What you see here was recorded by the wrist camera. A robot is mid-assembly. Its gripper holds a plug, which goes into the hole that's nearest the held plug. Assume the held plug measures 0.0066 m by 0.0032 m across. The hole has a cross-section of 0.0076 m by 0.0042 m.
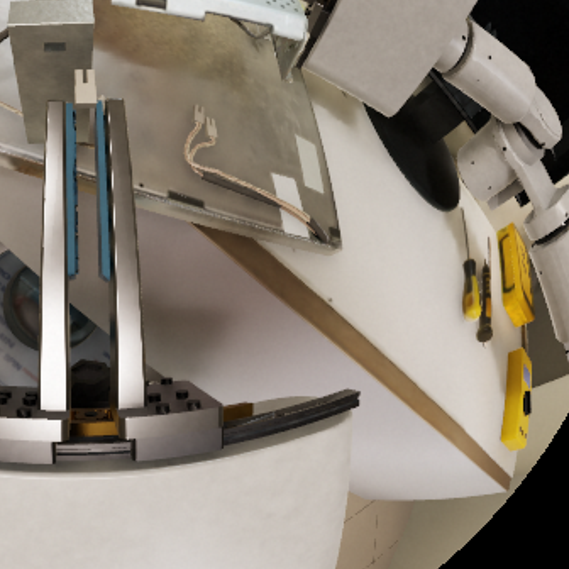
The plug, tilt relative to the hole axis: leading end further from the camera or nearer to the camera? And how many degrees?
6° nearer
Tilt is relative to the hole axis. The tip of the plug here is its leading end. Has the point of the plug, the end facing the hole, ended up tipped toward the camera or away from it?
Toward the camera
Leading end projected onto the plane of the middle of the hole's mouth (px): [83, 49]
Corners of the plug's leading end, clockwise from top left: [75, 69], [94, 68], [94, 74], [75, 75]
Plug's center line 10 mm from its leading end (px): [85, 97]
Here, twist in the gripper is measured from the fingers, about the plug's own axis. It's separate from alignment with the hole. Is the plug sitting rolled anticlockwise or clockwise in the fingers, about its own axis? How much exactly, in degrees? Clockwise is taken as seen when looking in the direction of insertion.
Can't tell exactly from this view: probably between 12° clockwise and 17° anticlockwise. I'd look again from closer, or from another side.
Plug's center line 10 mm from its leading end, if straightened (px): [86, 95]
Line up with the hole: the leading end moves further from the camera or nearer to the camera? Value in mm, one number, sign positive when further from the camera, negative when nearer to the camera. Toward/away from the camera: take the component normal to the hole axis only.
-2
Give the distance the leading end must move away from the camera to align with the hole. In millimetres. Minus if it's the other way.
-2
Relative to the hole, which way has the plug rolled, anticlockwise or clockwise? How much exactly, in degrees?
Unclear from this view: somewhere between 16° clockwise and 13° anticlockwise. A closer look or another angle would help.
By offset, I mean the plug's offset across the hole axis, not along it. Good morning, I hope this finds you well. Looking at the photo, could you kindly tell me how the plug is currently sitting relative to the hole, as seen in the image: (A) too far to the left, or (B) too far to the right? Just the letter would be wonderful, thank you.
B
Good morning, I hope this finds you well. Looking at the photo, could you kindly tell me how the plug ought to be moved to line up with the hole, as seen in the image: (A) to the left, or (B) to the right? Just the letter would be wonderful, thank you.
A
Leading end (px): [84, 71]
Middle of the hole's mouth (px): [54, 47]
